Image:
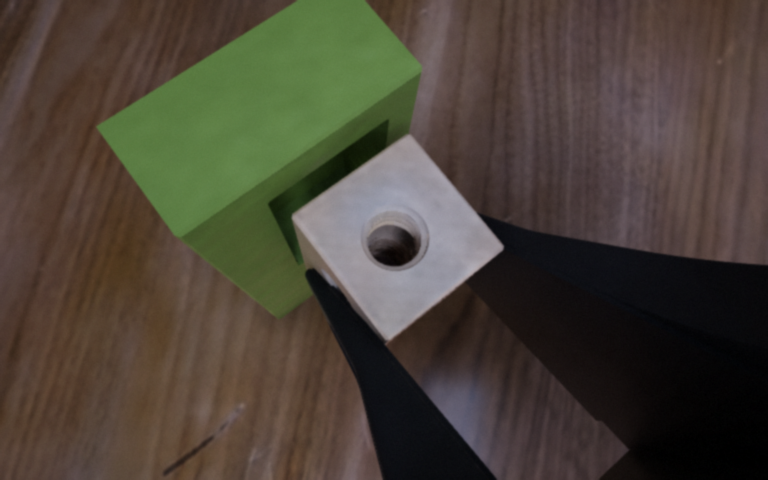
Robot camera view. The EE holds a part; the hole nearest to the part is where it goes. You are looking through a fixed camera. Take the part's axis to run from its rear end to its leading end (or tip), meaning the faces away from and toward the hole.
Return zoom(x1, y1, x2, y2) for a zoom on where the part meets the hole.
zoom(160, 0, 560, 400)
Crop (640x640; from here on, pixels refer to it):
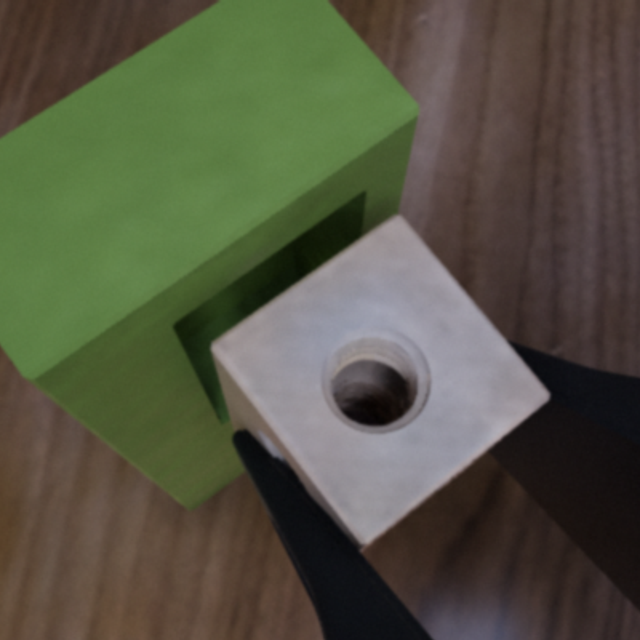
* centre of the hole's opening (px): (280, 329)
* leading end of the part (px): (301, 346)
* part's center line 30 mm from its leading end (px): (423, 500)
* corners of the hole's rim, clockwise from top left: (171, 325), (367, 188), (349, 332), (221, 425)
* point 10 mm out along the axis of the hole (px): (318, 377)
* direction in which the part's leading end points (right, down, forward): [-0.62, -0.77, 0.15]
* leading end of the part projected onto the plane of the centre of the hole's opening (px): (279, 318)
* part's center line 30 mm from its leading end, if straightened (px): (423, 500)
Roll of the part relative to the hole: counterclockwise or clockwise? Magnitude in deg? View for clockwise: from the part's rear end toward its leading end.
clockwise, 2°
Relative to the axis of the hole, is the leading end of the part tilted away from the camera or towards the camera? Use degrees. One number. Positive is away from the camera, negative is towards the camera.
-1
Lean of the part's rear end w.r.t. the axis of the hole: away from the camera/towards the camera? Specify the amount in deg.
away, 1°
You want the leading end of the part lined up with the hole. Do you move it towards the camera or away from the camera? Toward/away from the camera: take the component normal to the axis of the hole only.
away
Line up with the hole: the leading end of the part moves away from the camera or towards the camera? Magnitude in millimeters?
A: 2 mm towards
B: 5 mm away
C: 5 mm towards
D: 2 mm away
B
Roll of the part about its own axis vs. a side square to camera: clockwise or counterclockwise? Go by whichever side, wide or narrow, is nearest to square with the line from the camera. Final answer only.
clockwise
